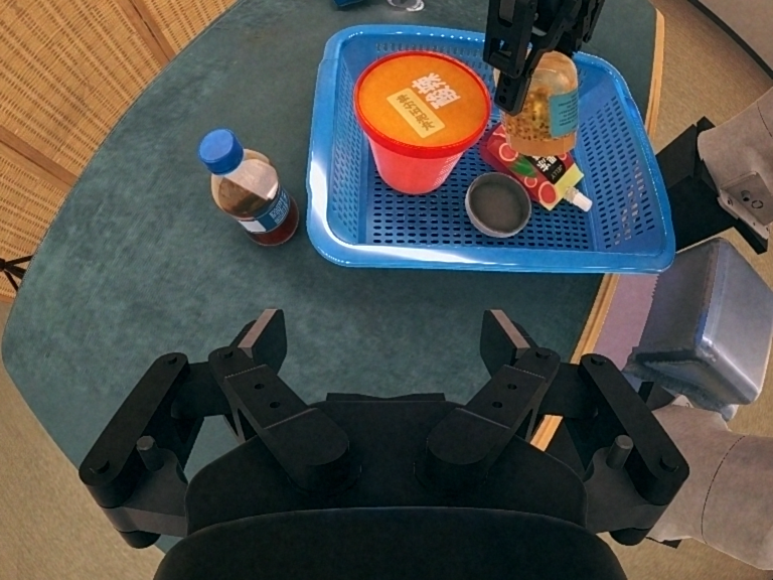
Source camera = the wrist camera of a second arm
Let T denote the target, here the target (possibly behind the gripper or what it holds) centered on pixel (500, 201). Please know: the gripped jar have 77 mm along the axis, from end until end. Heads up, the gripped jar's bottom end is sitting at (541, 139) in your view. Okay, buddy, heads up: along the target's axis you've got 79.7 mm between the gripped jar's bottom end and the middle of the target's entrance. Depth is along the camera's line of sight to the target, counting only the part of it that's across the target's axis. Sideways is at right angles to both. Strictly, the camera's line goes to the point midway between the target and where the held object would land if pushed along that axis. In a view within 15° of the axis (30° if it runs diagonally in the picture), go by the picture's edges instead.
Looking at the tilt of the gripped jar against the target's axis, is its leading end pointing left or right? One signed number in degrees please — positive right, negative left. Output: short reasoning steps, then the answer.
Leading end at (541, 139)
50 mm back along its center line: (536, 86)
If it were straight, that would be at (564, 105)
The difference has a component of 34.6 px left
At about 1.29 px/mm, that's 34.6 / 1.29 = 26.8 mm
Its rear end leans asin(26.8 / 50) = 32° that way, so its leading end points right
So: 32

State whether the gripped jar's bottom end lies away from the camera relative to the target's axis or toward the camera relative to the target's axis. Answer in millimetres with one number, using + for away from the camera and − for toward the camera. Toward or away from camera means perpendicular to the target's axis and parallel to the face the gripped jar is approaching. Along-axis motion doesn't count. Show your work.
Leading end at (541, 139), target at (500, 201)
Gap along the axis ≈ 79.7 mm
Pushed straight in, it lands at (512, 180)
Its miss has a component of 24.7 px away from the camera
Scale that way ≈ 0.78 px/mm
Offset = 24.7 / 0.78 = 31.7 mm
So: 31.7

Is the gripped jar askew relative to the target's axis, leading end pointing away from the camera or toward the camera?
Toward
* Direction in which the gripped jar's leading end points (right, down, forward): [0.29, 0.63, 0.72]
